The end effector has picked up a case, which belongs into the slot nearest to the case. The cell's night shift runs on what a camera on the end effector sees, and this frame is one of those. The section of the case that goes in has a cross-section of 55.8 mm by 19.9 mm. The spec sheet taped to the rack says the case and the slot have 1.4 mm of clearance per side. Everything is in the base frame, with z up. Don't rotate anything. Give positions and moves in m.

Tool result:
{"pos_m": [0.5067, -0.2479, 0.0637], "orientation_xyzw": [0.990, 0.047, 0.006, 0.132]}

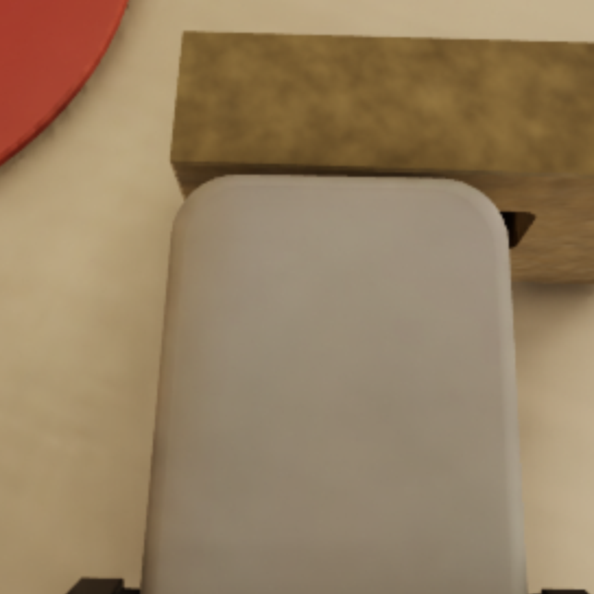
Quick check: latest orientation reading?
[0.990, 0.047, 0.006, 0.132]
